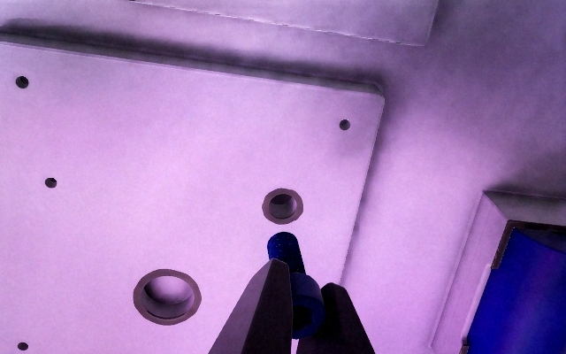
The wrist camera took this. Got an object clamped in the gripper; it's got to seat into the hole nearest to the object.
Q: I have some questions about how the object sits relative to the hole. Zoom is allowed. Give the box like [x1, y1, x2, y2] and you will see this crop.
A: [140, 100, 380, 340]
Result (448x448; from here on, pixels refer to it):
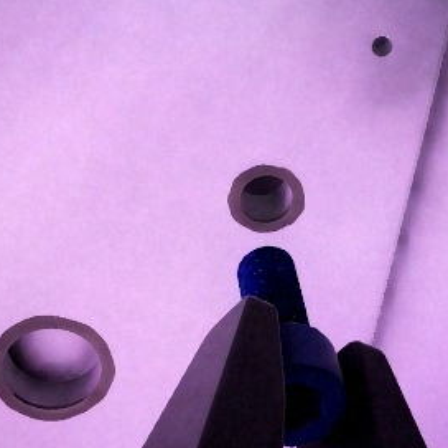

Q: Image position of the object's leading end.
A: (265, 267)

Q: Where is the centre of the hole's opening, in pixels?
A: (266, 199)

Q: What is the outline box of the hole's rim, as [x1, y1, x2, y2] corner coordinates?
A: [239, 175, 292, 222]

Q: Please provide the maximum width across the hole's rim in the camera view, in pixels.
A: 53

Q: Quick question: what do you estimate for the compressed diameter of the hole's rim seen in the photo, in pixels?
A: 46

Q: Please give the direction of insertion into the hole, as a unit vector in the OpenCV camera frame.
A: [-0.10, -0.42, 0.90]

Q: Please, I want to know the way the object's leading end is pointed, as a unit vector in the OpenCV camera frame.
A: [-0.11, -0.47, 0.88]

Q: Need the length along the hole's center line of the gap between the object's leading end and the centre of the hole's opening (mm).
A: 30.4

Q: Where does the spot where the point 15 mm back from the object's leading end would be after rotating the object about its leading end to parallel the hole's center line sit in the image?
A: (277, 329)

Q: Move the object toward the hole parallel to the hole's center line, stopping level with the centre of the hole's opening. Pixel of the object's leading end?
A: (246, 171)

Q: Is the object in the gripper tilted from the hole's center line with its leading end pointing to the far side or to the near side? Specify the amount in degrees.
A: 3° to the near side

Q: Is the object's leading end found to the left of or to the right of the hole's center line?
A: left

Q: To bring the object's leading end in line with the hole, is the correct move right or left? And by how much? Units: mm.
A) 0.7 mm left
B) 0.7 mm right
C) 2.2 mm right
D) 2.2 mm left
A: C

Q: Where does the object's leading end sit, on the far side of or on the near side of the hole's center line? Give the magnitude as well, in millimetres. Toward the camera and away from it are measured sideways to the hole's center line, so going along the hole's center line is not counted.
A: 5.8 mm to the near side

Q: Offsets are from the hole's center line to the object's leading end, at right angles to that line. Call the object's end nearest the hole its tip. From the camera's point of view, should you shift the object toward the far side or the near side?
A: The far side

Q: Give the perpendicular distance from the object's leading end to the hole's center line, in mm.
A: 6.2
